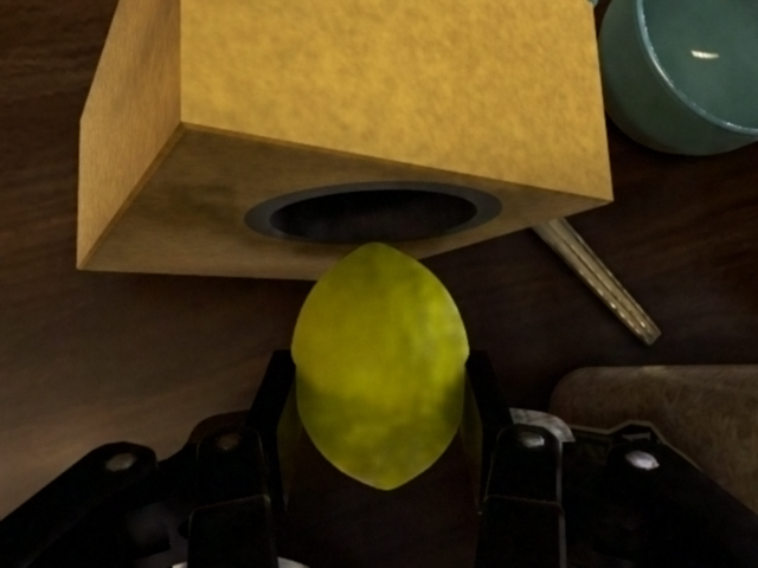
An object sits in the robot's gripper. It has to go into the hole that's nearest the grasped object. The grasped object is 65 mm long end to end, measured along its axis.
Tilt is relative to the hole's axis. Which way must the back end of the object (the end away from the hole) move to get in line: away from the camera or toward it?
Toward it
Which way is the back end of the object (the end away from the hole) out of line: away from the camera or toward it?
Away from the camera
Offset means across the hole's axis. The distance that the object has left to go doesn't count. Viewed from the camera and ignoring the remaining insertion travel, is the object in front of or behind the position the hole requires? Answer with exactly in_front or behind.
behind
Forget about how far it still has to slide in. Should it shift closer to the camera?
Yes
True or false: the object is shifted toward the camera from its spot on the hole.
False
